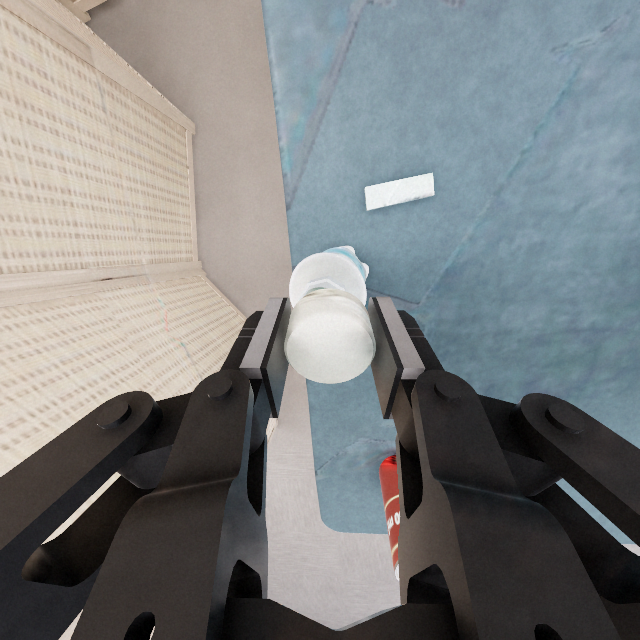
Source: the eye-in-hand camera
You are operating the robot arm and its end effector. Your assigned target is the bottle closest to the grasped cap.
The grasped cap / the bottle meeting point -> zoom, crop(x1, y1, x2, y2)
crop(250, 250, 400, 400)
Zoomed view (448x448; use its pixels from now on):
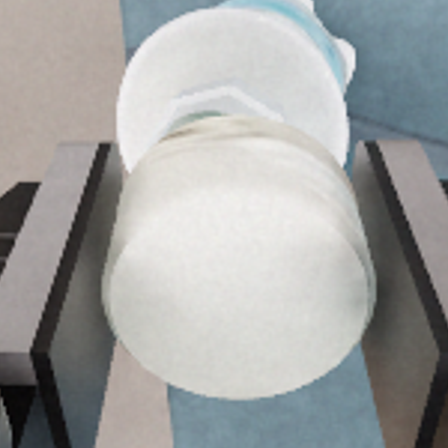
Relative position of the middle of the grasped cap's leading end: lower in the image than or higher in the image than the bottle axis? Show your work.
Leading end at (237, 225), bottle at (218, 162)
Gap along the axis ≈ 25.7 mm
Pushed straight on, it lands at (246, 176)
Its miss has a component of 12.9 px down in the image
Scale that way ≈ 5.72 px/mm
Offset = 12.9 / 5.72 = 2.3 mm
Answer: Lower
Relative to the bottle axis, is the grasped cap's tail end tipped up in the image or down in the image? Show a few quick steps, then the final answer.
Leading end at (237, 225)
10 mm back along its center line: (237, 269)
If it were straight, that would be at (231, 252)
The difference has a component of 17.8 px down in the image
At about 7.79 px/mm, that's 17.8 / 7.79 = 2.3 mm
Its tail end leans asin(2.3 / 10) = 13° that way, so its leading end points up in the image
Answer: Down
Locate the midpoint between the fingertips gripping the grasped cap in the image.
(237, 228)
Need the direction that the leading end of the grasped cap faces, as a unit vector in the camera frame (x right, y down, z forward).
[0.03, -0.51, 0.86]
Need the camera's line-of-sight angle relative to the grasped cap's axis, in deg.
32°
